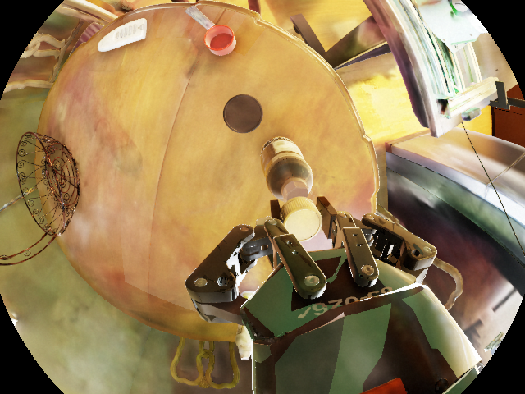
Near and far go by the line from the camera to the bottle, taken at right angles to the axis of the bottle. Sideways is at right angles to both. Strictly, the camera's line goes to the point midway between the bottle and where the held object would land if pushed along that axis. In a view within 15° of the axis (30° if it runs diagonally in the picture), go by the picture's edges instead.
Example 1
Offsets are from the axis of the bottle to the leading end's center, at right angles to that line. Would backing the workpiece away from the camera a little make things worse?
Yes

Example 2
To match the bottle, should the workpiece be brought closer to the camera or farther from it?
Closer

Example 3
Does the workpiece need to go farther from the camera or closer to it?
Closer to the camera, by 8 mm.

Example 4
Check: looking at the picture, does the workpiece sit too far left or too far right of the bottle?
Too far left

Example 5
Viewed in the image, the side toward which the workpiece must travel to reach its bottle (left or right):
Right

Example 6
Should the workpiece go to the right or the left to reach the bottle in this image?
The right
